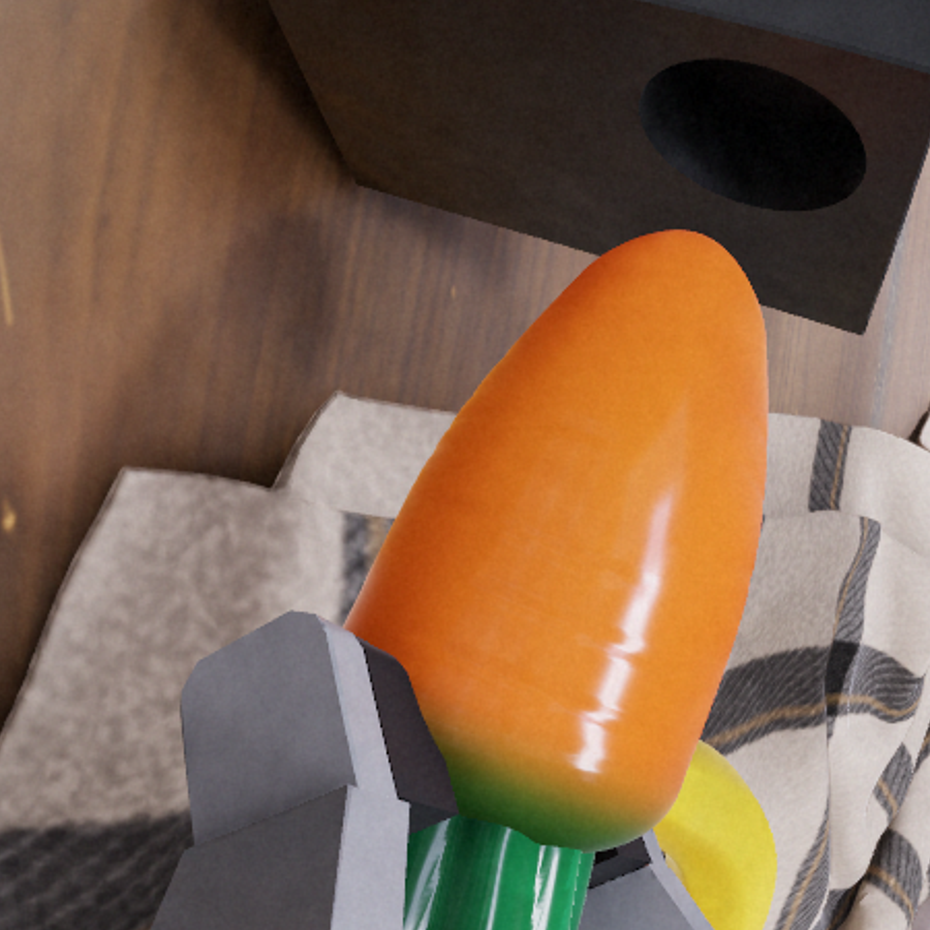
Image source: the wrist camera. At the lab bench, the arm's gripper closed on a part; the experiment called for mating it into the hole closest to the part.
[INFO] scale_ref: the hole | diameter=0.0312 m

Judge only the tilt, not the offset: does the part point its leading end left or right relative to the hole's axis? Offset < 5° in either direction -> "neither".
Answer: neither
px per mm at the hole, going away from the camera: 4.4
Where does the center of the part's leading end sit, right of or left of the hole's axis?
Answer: left
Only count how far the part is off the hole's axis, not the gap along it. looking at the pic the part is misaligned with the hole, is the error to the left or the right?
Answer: to the left
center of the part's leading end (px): [699, 241]
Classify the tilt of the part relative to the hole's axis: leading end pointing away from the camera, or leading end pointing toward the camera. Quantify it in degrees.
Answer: 0°
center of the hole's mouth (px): [750, 140]
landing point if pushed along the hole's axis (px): [735, 143]
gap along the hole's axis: 15.9 mm
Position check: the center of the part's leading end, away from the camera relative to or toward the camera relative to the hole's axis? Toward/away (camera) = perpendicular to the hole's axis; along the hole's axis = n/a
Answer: away
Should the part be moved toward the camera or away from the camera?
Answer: toward the camera
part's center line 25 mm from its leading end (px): [630, 418]
